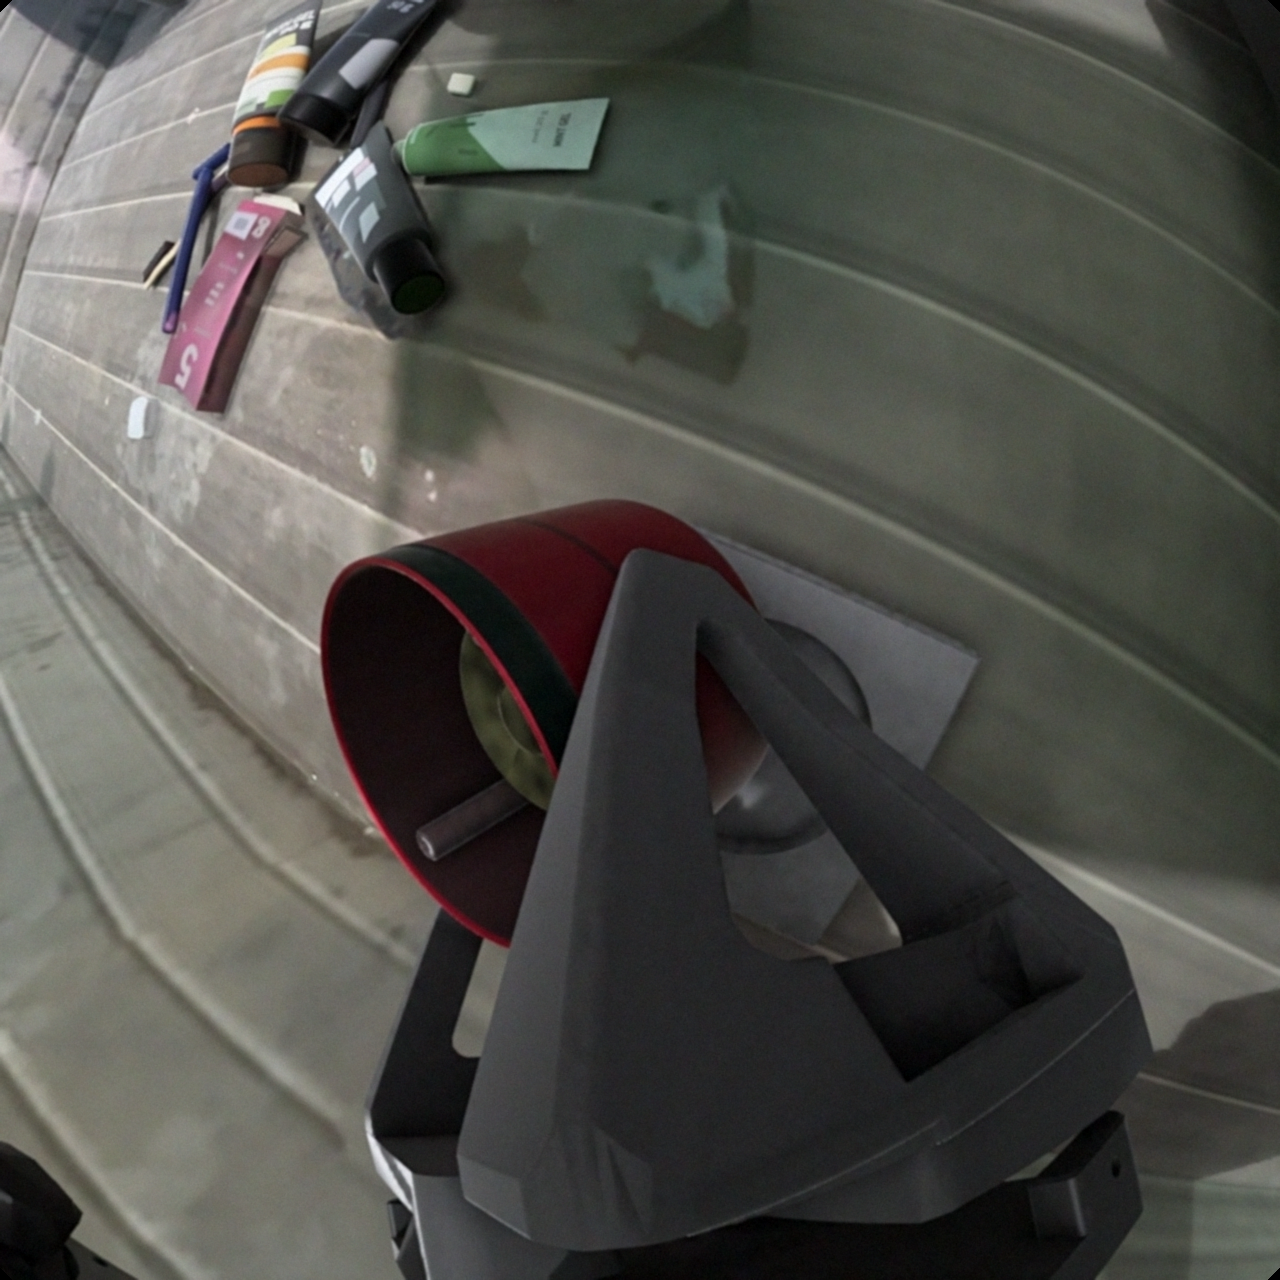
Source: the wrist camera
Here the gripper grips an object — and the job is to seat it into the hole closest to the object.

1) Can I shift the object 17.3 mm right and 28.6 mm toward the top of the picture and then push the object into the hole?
Not yet. That move goes the wrong way. Swing the object's back end 19 deg right and 10 deg toward the top of the picture, pivoting on its leading end. Shift the object 17.3 mm right and 28.6 mm toward the bottom of the picture. Then push it straight in.
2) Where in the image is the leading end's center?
(631, 662)
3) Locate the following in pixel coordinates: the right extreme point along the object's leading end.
(781, 696)
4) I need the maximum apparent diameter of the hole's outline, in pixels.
249
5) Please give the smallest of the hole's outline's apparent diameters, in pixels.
235
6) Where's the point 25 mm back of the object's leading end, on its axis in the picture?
(542, 709)
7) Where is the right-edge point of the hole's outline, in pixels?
(872, 752)
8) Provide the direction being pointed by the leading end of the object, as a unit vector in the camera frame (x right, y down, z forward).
[0.61, -0.30, 0.74]
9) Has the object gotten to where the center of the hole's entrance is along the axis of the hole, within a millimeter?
No
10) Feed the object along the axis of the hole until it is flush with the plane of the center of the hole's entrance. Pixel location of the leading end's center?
(684, 633)
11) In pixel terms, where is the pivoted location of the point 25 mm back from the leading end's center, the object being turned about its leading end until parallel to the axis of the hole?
(579, 691)
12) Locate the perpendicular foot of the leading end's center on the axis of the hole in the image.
(711, 804)
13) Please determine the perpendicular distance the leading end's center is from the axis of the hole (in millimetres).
33.4
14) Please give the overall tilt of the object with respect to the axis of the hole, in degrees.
21
